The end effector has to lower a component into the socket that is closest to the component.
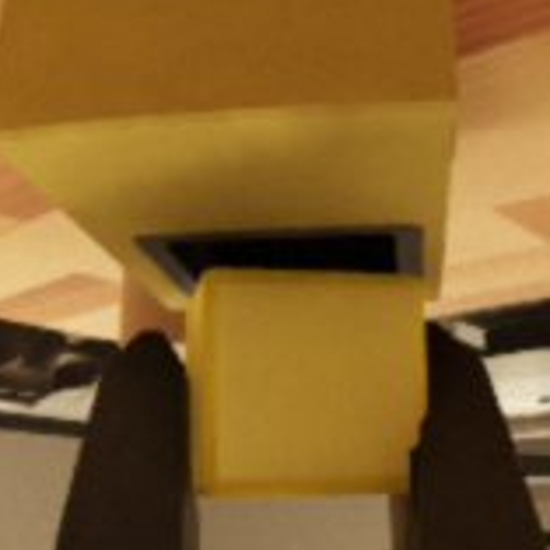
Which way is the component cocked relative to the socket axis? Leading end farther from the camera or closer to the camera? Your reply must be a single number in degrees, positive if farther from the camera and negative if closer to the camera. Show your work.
If it were straight, the component would be seen about 75° from end-on
It's seen about 78° from end-on
Its back end leans 78 - 75 = 3° farther from the camera, so its leading end points closer to the camera
Answer: -3
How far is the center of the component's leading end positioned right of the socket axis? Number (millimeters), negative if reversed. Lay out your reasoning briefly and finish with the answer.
Leading end at [295, 289], socket at [291, 269]
Gap along the axis ≈ 3.1 mm
Pushed straight in, it lands at [295, 269]
Its miss has a component of 3.6 px right
Scale that way ≈ 6.85 px/mm
Offset = 3.6 / 6.85 = 0.5 mm
Answer: 0.5
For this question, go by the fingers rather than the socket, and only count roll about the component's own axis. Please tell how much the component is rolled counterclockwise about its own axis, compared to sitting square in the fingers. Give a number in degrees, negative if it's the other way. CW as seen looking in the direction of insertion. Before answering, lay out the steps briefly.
Across its leading end, its midline runs from [193, 287] to [393, 292]
Square in the fingers, that would run from [192, 291] to [397, 289]
So it's rolled about 10° clockwise
Answer: -10
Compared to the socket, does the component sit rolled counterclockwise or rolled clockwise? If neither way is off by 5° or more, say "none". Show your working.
Across its leading end, its midline runs from [193, 287] to [393, 292]
Matched to the socket, that would run from [195, 294] to [398, 285]
So it's rolled about 19° clockwise
Answer: clockwise
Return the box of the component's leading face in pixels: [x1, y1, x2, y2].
[184, 264, 425, 310]
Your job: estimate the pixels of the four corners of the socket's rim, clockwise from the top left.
[162, 243], [394, 233], [399, 292], [211, 299]
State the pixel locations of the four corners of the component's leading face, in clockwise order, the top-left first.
[203, 264], [425, 272], [366, 310], [184, 305]
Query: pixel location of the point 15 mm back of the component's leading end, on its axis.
[297, 393]
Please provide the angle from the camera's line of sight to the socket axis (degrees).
73
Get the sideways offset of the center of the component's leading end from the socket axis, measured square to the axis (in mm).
0.6
